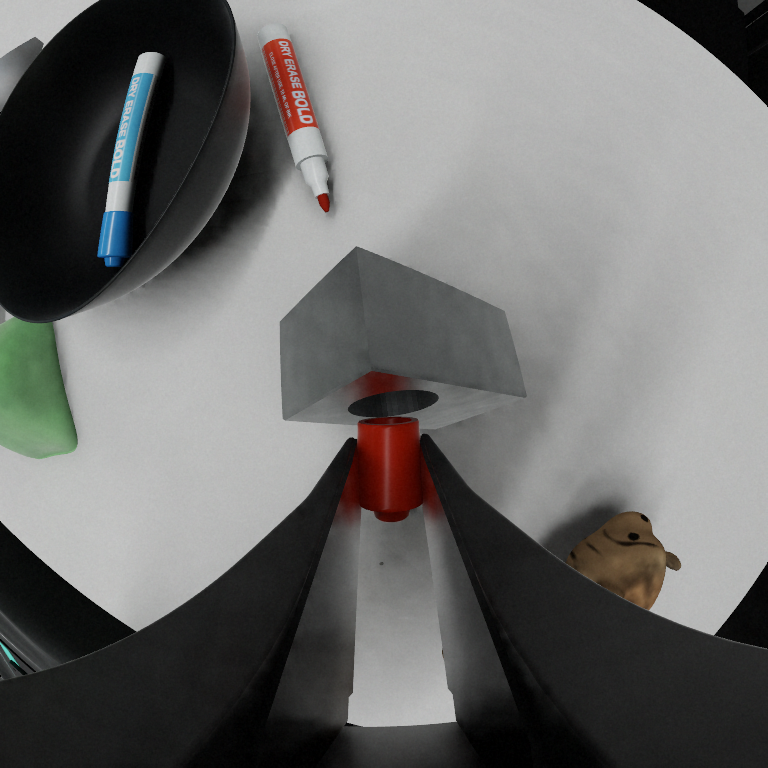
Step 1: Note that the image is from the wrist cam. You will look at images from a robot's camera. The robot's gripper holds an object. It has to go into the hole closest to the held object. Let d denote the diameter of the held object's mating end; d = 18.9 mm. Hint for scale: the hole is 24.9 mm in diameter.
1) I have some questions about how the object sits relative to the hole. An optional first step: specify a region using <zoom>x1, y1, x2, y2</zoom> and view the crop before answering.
<zoom>270, 320, 470, 520</zoom>
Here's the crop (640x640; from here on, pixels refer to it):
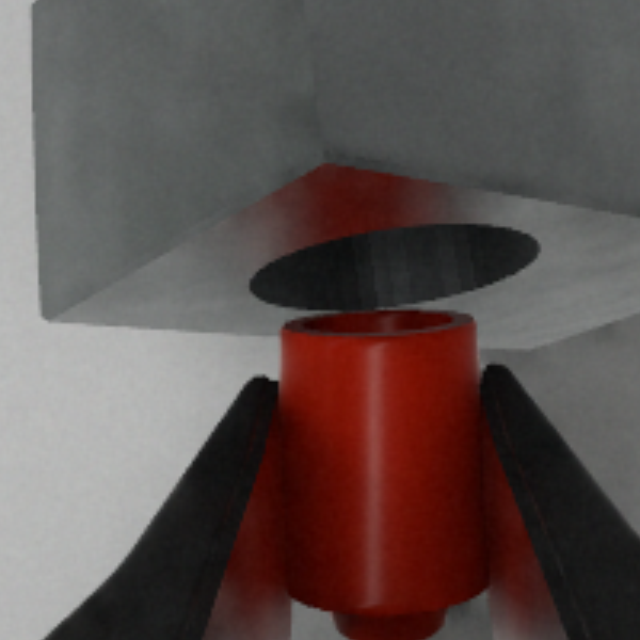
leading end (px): [378, 321]
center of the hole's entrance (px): [395, 271]
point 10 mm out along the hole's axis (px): [411, 386]
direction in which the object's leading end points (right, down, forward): [-0.04, -1.00, -0.04]
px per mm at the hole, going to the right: 11.8
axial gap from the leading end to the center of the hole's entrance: 3.7 mm
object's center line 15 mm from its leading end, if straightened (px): [401, 495]
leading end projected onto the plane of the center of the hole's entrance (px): [372, 280]
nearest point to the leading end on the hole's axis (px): [400, 314]

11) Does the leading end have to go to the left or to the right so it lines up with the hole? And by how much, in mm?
2.0 mm right

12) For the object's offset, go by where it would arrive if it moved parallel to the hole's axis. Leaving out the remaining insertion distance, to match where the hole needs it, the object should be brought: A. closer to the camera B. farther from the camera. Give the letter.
A

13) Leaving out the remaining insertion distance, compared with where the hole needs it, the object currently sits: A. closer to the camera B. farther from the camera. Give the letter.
B

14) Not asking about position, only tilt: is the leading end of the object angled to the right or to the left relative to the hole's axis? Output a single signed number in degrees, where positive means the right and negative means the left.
5

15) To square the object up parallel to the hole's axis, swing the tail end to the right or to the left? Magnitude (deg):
5° right

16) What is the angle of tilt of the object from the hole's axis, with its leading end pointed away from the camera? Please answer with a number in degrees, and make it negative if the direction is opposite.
-21

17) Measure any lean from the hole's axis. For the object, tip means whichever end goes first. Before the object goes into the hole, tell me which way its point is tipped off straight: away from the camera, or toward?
Toward
